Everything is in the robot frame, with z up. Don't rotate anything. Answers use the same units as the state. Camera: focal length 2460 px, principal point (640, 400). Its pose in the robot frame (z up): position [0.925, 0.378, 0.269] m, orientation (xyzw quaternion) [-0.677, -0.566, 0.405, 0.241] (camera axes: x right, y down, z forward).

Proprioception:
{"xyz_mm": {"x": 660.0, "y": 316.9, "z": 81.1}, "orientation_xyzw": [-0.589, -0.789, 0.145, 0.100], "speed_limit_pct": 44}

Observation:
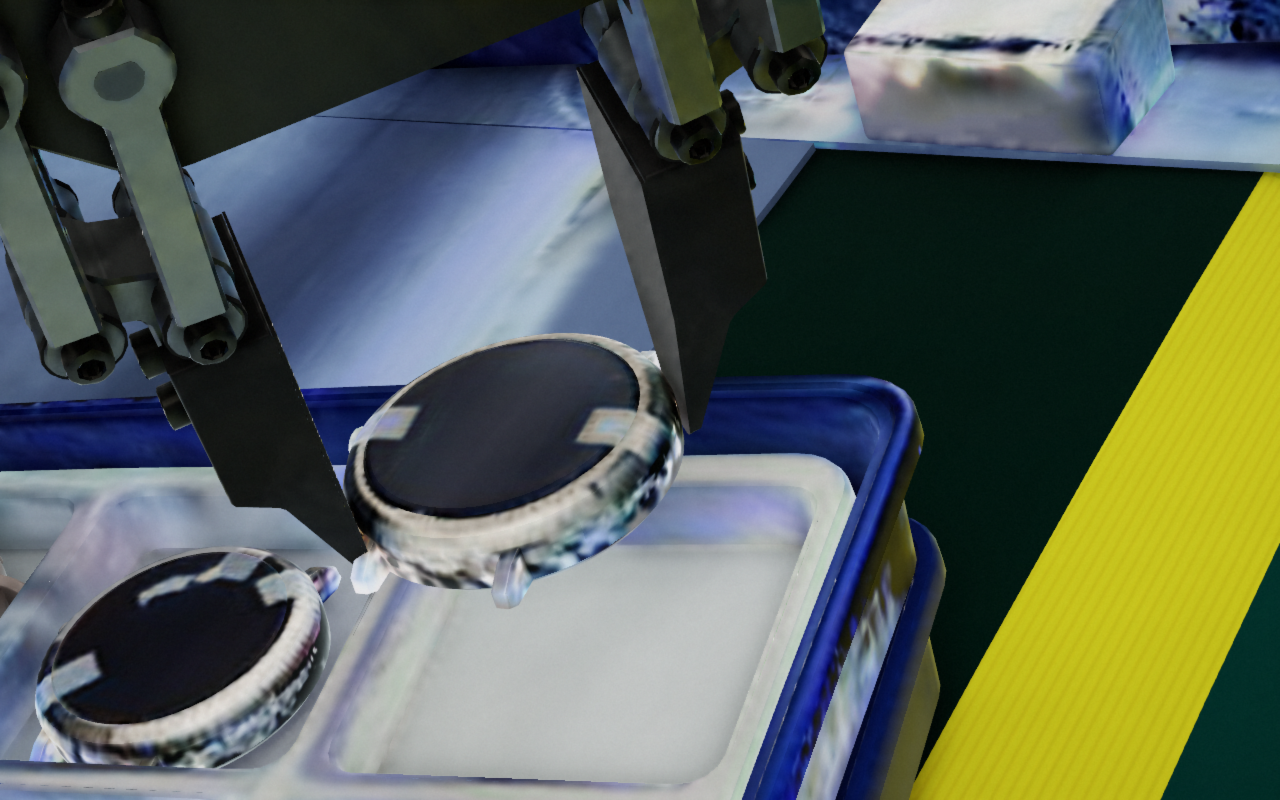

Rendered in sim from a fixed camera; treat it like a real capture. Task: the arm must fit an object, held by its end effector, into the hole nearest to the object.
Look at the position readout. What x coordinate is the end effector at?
660.0 mm
